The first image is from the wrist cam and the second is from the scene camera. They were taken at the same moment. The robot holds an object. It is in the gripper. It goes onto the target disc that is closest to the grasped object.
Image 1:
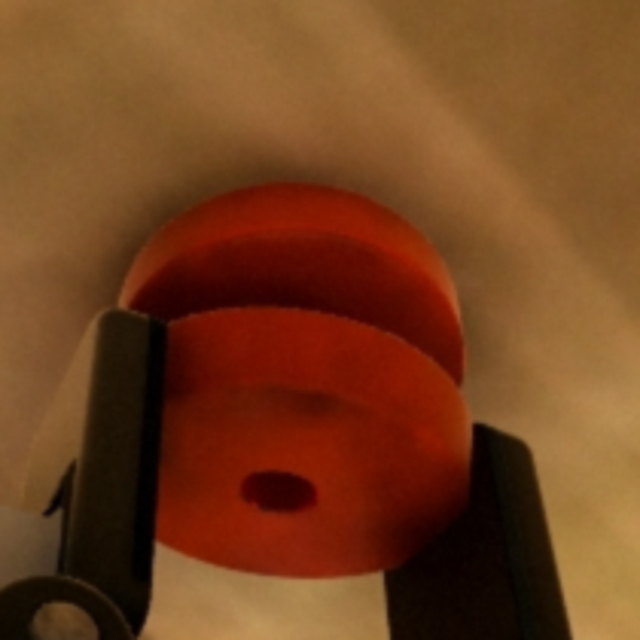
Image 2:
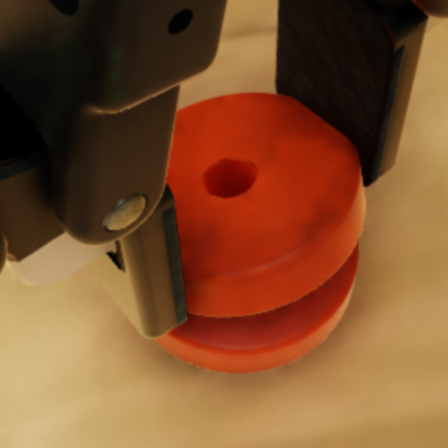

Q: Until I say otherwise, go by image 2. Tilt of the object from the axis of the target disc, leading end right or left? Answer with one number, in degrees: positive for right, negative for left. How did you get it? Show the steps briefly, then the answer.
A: Leading end at (241, 220)
10 mm back along its center line: (228, 173)
If it were straight, that would be at (242, 185)
The difference has a component of 13.9 px left
At about 7.08 px/mm, that's 13.9 / 7.08 = 2.0 mm
Its rear end leans asin(2.0 / 10) = 12° that way, so its leading end points right
=> 12
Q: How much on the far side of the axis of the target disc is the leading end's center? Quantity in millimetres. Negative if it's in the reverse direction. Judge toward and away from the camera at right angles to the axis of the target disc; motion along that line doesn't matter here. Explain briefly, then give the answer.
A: Image 2: leading end at (241, 220), target disc at (239, 240)
Image 1: leading end at (288, 412), target disc at (289, 374)
Let g be the gap along the axis, d the offset away from image 2's camera, and s the offset to the right in image 2
s ≈ 0.3 mm
In image 2 it looks 3.1 mm out along the axis: 0.47 g + 0.88 d = 3.1
In image 1 it looks -0.2 mm across the axis (right is positive): -0.91 d - 0.42 s = -0.2
Solving: g = 6.4 mm, d = 0.1 mm
=> 0.1
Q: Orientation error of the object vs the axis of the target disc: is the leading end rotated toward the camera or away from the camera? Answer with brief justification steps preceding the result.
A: Leading end at (241, 220)
10 mm back along its center line: (228, 173)
If it were straight, that would be at (242, 185)
The difference has a component of 13.6 px away from the camera
At about 6.08 px/mm, that's 13.6 / 6.08 = 2.2 mm
Its rear end leans asin(2.2 / 10) = 13° that way, so its leading end points toward the camera
=> Toward
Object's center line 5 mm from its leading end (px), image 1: (283, 455)
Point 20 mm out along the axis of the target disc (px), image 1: (292, 510)
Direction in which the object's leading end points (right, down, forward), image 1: [0.10, -0.75, 0.65]
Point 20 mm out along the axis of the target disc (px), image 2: (240, 172)
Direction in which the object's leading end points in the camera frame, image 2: [0.20, 0.63, 0.75]
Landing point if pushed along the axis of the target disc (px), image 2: (240, 240)
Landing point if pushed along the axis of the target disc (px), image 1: (287, 372)
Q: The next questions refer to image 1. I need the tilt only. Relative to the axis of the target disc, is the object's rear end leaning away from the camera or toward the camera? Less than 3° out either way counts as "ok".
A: Away
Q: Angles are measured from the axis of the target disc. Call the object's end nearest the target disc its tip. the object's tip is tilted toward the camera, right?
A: yes
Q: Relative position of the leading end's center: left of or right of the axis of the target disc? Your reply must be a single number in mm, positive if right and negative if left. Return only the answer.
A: -0.2
